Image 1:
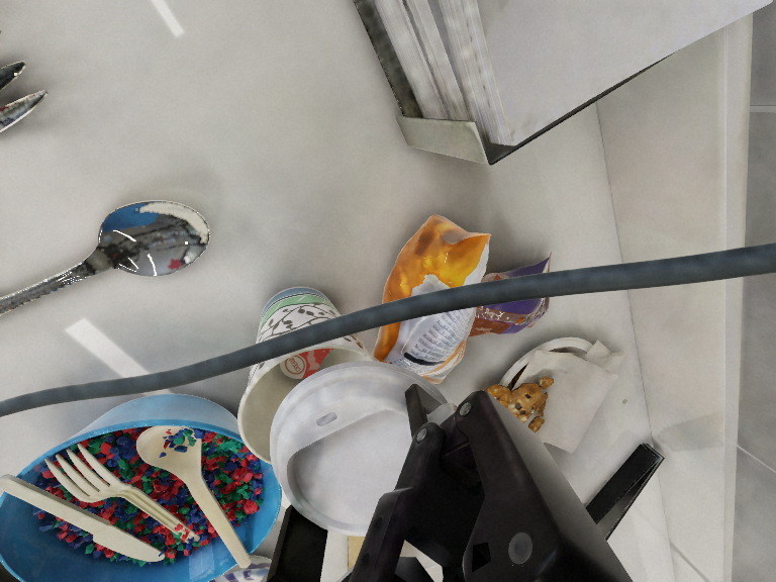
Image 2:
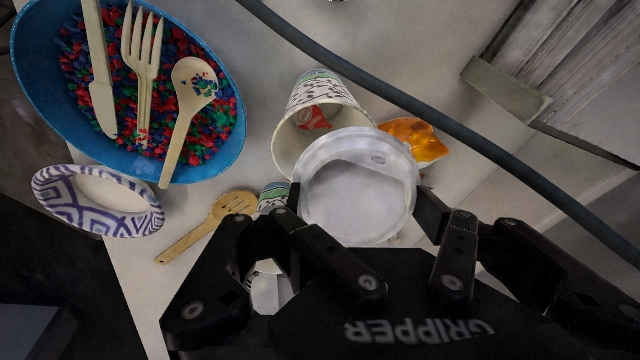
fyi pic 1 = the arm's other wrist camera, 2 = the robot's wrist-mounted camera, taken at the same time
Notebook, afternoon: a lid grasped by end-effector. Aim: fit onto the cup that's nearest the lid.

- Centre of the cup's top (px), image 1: (320, 411)
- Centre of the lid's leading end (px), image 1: (365, 445)
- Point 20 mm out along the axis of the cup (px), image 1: (326, 437)
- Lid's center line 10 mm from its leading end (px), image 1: (364, 460)
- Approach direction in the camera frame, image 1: [-0.32, -0.41, 0.86]
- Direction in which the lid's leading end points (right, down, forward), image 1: [-0.04, -0.30, 0.95]
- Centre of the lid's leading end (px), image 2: (354, 190)
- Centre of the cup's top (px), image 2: (326, 151)
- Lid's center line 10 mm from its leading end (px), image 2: (356, 197)
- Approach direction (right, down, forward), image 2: [-0.06, -0.68, 0.73]
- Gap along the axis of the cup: 40.0 mm
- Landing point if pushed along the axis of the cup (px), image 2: (346, 156)
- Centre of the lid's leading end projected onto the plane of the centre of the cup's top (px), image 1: (346, 393)
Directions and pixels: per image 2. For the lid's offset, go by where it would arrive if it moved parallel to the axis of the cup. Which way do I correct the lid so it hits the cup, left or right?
left
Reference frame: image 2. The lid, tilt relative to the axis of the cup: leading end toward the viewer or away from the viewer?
Away
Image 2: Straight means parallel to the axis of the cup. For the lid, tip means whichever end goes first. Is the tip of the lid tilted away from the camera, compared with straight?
Yes
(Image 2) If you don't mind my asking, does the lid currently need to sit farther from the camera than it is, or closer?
closer
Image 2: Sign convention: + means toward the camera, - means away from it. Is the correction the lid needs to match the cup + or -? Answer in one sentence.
The correction is +.
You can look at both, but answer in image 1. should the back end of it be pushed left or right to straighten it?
right
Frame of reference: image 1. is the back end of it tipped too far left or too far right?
left
